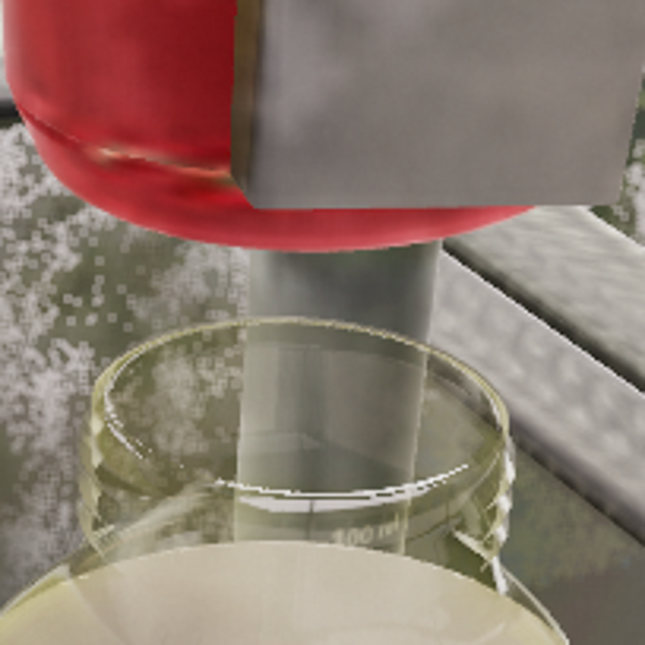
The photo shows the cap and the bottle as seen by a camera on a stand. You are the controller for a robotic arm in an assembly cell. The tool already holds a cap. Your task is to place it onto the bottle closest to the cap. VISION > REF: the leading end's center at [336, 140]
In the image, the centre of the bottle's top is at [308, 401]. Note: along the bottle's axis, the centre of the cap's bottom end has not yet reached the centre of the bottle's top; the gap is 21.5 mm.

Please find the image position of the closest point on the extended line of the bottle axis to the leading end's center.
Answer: [327, 132]
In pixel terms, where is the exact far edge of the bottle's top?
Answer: [315, 317]
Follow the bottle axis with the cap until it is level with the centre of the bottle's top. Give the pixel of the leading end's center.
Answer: [316, 410]
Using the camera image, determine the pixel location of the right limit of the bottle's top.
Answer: [510, 415]
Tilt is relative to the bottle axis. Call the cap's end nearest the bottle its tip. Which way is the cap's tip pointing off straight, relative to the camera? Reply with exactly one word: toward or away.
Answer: away
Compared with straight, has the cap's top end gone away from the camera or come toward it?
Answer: Toward
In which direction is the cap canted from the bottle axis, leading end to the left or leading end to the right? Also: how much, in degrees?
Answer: 8.4° right
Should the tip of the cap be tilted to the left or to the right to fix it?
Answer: The tip should be tilted to the left.
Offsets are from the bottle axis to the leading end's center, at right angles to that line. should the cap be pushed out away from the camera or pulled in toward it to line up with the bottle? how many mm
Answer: pushed out away from the camera, 1.5 mm
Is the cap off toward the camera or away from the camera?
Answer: toward the camera
